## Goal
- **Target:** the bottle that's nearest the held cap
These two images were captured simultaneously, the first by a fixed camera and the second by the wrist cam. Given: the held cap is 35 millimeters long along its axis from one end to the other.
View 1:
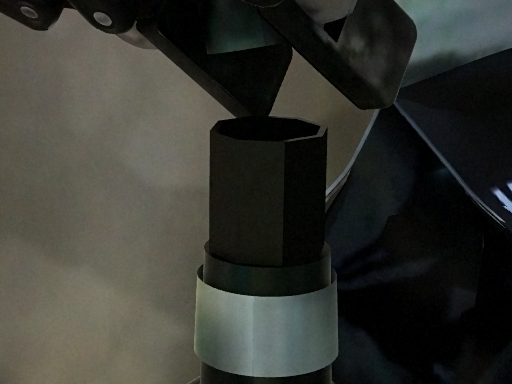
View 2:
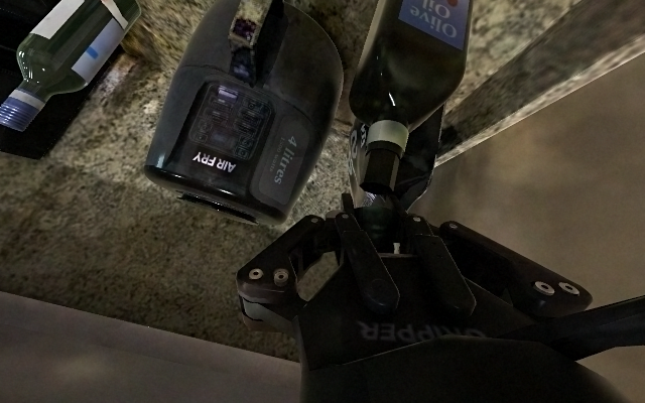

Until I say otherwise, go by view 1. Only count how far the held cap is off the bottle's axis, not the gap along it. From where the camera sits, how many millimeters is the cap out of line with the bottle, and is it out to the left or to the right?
1.7 mm, to the right
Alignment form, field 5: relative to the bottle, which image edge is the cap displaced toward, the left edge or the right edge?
Right edge
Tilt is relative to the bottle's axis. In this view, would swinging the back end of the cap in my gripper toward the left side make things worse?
Yes
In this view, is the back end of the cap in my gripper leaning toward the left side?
Yes
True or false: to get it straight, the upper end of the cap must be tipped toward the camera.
True
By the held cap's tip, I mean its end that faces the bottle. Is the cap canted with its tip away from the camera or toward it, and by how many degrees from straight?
Tip toward the camera, 7°
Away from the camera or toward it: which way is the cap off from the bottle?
away
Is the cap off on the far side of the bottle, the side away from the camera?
Yes
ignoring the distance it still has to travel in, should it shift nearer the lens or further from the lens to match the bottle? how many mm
nearer the lens, 2.9 mm
